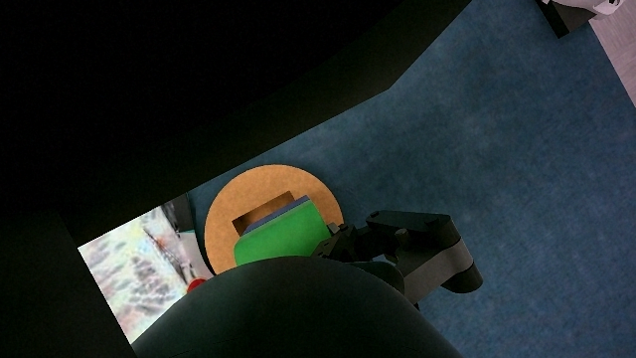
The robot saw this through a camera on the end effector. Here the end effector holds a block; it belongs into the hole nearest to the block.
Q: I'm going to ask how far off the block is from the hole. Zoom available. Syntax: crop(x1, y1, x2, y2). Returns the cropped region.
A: crop(170, 150, 370, 350)
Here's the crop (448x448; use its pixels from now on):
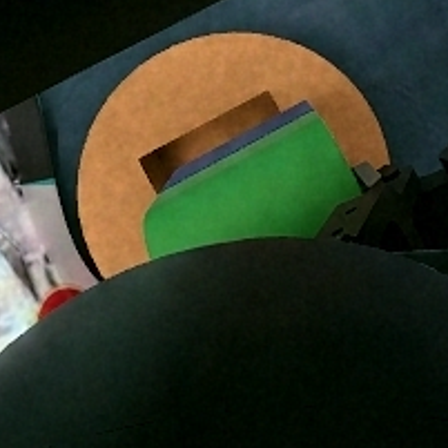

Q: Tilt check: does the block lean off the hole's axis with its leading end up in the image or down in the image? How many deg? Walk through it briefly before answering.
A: Leading end at [276, 196]
30 mm back along its center line: [277, 218]
If it were straight, that would be at [274, 214]
The difference has a component of 4.3 px down in the image
At about 2.74 px/mm, that's 4.3 / 2.74 = 1.6 mm
Its rear end leans asin(1.6 / 30) = 3° that way, so its leading end points up in the image
Answer: 3° up

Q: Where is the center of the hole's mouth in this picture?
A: [238, 187]

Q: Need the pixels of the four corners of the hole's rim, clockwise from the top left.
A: [137, 158], [268, 89], [335, 215], [207, 287]

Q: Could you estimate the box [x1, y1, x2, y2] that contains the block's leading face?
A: [175, 98, 371, 294]

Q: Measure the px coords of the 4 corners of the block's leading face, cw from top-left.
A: [175, 168], [306, 98], [371, 222], [246, 294]

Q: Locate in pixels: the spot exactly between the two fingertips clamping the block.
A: [281, 244]

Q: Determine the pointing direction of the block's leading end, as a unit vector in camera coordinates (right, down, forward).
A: [-0.13, -0.03, 0.99]

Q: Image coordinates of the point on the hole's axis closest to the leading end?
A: [235, 193]

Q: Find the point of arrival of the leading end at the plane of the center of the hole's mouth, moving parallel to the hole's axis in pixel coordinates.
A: [276, 190]
